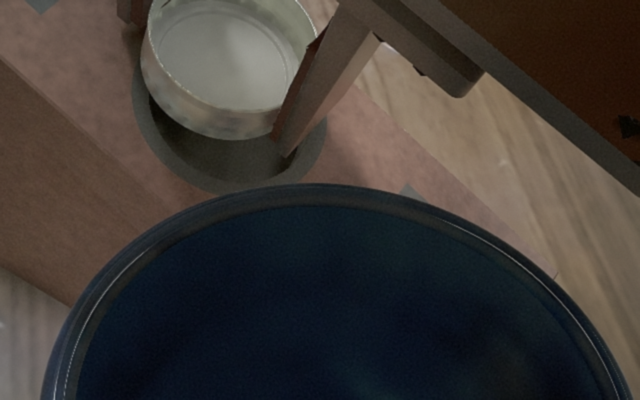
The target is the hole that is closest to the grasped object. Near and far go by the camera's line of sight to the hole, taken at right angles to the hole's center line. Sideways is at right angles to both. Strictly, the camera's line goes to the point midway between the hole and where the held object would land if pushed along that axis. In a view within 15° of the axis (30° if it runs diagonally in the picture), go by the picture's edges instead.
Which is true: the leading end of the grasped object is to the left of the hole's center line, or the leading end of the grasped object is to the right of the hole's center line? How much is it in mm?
Left, 6.3 mm

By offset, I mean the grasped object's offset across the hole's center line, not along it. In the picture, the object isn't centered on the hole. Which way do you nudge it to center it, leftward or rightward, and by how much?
Rightward, 6.3 mm

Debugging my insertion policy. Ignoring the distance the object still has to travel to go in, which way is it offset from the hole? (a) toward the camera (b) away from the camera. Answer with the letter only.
b

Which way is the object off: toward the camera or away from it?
Away from the camera, 3.6 mm.

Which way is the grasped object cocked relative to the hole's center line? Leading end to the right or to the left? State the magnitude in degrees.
Right, 6°

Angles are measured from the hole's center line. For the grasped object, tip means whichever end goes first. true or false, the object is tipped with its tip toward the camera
true

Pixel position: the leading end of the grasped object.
[222, 70]

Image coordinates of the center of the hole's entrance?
[232, 103]

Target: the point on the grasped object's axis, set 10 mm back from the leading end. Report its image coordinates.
[232, 45]

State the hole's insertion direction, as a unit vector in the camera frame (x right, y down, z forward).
[-0.38, 0.34, 0.86]

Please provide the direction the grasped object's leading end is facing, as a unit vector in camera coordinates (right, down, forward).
[-0.31, 0.44, 0.84]

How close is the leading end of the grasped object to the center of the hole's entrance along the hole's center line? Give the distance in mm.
3.6 mm

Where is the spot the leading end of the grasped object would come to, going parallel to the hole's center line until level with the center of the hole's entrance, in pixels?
[217, 76]
